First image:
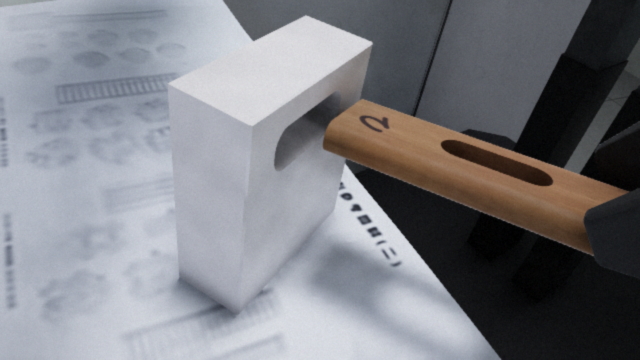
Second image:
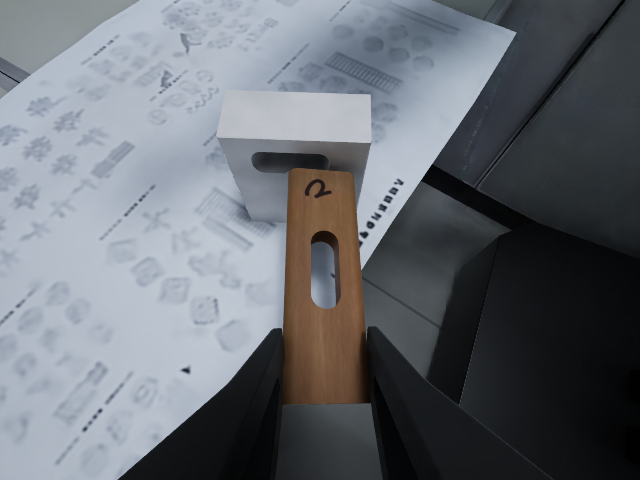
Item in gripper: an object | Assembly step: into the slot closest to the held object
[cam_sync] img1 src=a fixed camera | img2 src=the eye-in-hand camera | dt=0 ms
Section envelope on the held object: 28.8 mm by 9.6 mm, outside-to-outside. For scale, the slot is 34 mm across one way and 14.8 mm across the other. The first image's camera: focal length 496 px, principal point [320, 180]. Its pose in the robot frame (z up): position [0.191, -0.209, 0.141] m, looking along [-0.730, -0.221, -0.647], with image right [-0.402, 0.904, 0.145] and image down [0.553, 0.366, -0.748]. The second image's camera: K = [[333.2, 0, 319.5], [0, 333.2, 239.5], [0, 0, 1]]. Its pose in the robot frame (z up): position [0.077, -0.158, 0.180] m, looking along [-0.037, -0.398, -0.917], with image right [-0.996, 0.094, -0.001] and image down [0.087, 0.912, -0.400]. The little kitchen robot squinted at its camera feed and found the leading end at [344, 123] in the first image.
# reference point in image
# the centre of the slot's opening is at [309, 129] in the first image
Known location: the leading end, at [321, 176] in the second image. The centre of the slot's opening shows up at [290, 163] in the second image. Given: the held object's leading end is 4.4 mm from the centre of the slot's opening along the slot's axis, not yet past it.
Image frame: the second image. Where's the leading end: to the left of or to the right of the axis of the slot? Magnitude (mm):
right, 13.7 mm
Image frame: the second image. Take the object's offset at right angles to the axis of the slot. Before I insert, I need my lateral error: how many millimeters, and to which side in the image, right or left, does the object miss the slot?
13.7 mm, right
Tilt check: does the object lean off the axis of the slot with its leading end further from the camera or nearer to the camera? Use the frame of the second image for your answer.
further
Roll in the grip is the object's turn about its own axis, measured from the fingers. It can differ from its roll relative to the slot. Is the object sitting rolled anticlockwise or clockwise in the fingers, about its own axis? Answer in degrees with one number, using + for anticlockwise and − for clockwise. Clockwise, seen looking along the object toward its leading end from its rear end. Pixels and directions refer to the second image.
-9
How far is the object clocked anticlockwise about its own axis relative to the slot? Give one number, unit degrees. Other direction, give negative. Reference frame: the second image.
-8
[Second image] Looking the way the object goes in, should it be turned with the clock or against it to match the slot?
Against it
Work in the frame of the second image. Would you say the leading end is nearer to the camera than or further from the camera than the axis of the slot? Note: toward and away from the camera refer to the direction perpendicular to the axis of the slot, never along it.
further
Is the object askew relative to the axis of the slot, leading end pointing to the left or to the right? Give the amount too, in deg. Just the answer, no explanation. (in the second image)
left, 3 degrees
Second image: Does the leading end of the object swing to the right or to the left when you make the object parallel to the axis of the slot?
right
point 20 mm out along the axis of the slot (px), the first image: [371, 159]
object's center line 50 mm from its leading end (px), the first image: [509, 184]
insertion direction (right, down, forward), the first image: [-0.84, -0.44, 0.32]
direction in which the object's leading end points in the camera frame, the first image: [-0.88, -0.37, 0.31]
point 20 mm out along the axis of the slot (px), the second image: [286, 203]
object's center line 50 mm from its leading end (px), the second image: [323, 286]
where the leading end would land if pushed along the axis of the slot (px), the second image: [321, 168]
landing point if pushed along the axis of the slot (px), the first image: [332, 117]
